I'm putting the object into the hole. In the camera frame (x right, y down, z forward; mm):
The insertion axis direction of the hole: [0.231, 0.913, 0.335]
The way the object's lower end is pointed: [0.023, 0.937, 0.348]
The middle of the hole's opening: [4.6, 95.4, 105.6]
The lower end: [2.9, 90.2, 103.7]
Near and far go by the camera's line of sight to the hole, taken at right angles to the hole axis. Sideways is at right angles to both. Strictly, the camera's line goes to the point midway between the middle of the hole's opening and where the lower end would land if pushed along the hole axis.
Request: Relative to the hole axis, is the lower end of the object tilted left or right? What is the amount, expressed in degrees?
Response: 11.2° left
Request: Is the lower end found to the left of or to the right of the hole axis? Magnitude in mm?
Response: 0.3 mm left
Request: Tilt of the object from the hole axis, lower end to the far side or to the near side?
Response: Far side
